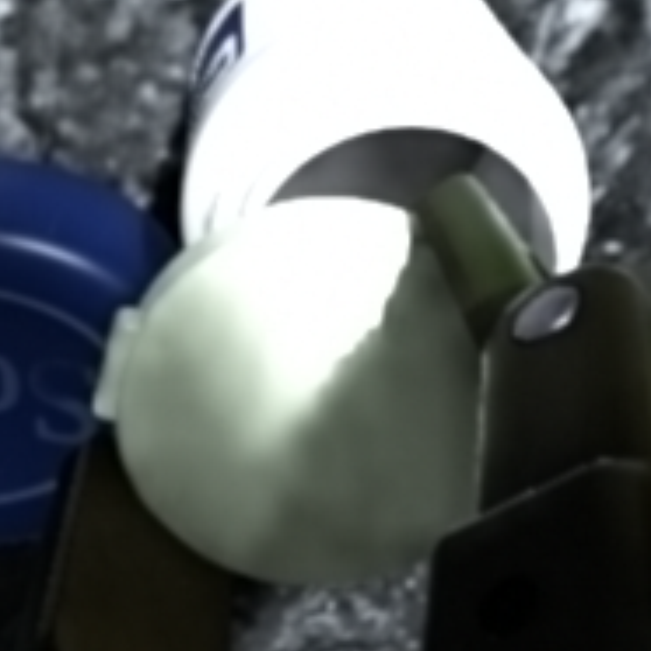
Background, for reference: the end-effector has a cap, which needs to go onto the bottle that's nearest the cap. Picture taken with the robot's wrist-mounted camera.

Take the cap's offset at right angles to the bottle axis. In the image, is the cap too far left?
Yes
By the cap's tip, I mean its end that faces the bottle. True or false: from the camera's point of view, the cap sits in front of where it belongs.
False
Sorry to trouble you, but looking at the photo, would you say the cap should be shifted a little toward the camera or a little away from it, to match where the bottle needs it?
toward
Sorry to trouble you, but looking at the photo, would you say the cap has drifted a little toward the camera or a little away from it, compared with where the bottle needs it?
away
